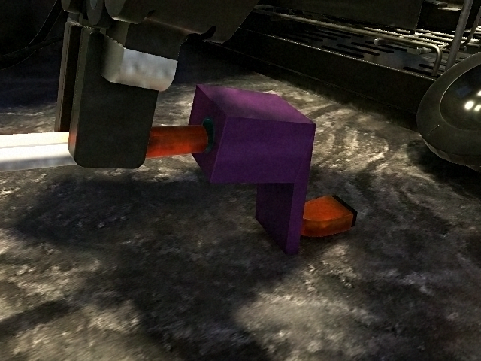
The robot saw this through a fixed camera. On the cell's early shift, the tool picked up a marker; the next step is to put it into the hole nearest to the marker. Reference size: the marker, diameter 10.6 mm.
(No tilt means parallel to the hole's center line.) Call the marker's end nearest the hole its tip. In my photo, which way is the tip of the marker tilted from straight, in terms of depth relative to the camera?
Away from the camera

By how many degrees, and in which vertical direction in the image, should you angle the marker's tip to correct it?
6° down

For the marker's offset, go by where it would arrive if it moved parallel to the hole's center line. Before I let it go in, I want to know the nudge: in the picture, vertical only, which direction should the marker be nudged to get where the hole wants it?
Up

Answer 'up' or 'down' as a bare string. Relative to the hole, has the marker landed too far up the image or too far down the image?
down

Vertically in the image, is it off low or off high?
Low
